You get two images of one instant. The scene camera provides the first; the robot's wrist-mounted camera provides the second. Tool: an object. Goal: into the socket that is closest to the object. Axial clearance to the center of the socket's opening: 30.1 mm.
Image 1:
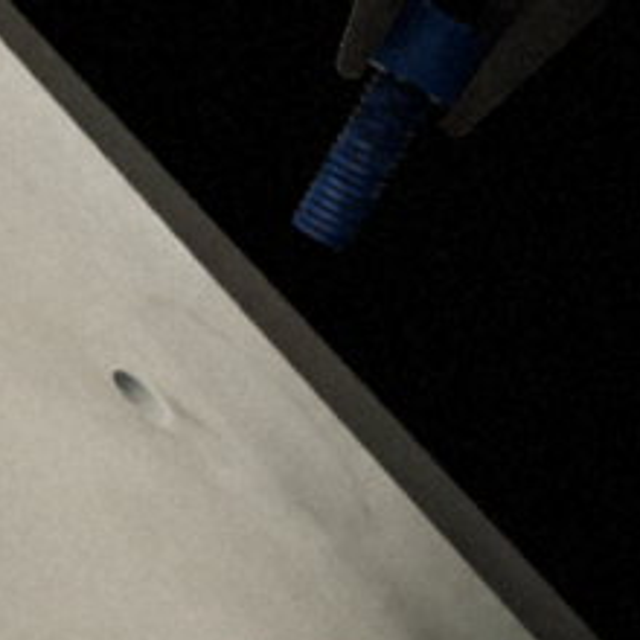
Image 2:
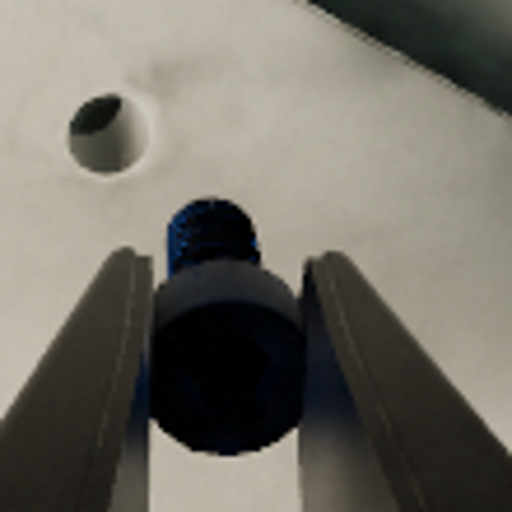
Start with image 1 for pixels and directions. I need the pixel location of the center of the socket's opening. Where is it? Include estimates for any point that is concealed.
[140, 395]
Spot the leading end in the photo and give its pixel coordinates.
[318, 235]
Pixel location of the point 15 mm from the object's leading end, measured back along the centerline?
[384, 122]
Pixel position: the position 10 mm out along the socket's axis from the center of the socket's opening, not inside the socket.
[192, 340]
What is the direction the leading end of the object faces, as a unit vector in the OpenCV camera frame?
[-0.48, 0.81, 0.33]
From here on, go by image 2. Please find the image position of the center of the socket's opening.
[109, 135]
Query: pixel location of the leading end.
[210, 237]
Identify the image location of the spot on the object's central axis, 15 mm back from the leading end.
[219, 306]
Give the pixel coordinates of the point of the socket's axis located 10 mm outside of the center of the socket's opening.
[130, 166]
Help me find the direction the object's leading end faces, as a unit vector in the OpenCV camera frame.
[-0.13, -0.19, 0.97]
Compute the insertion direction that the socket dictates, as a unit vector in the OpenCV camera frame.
[-0.35, -0.22, 0.91]
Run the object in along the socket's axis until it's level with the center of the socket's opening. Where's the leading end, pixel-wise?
[133, 130]
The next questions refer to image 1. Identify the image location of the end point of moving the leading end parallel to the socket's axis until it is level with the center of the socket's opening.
[156, 407]
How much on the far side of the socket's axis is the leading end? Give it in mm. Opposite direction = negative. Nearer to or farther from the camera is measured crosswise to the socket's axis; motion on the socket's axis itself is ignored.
+1
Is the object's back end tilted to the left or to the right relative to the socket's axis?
left
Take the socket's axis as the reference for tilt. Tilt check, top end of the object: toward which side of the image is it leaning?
Left
